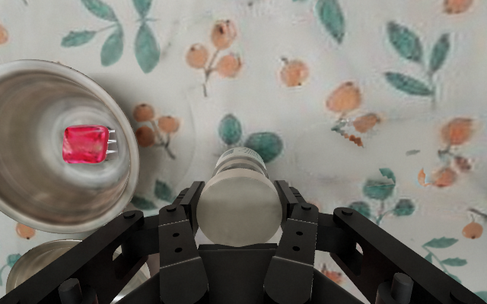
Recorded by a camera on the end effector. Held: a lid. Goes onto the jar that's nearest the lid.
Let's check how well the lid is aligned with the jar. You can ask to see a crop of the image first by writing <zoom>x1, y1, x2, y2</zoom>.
<zoom>140, 120, 280, 260</zoom>
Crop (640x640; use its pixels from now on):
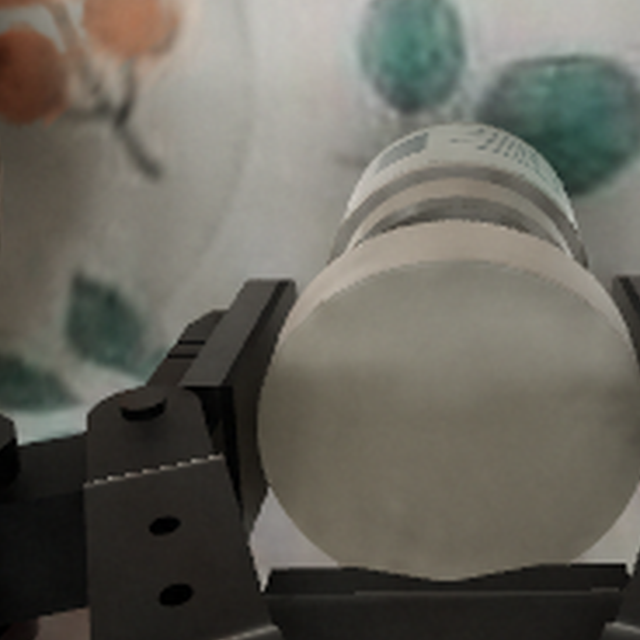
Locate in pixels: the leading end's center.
[455, 387]
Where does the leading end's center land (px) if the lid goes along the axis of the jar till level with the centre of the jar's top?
[457, 308]
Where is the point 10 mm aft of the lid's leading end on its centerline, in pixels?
[454, 429]
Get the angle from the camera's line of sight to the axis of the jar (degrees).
23.3
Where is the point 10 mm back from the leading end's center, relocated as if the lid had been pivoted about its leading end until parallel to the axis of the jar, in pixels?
[454, 423]
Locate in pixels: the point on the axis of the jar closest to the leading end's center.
[454, 398]
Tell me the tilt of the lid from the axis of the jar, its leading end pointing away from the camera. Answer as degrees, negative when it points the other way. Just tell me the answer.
-4.6
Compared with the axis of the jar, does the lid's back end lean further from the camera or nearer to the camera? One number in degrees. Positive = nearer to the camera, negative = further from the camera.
-4.6
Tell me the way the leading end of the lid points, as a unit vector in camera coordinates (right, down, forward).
[-0.01, -0.31, 0.95]
